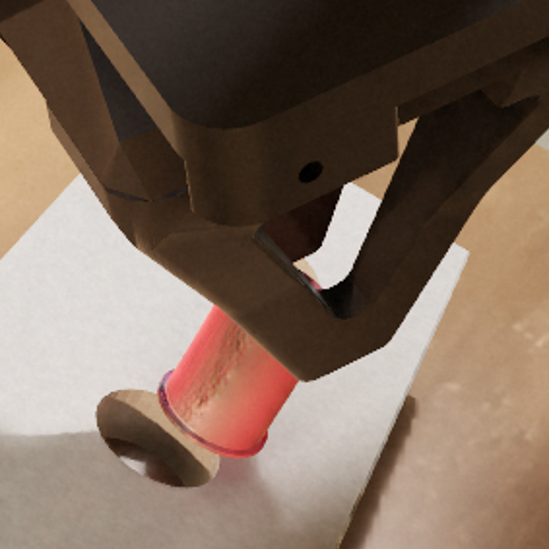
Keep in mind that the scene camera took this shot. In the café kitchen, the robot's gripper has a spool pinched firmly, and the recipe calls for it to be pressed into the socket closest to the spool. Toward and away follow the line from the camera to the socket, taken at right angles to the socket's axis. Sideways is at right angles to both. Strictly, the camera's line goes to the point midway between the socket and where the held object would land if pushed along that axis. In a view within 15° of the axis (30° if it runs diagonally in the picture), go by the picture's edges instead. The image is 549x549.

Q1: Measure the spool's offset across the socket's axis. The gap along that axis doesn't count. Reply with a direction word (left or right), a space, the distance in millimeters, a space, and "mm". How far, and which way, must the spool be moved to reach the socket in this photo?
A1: left 5.0 mm

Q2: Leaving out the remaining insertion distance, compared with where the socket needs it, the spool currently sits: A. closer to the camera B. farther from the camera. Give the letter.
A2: B
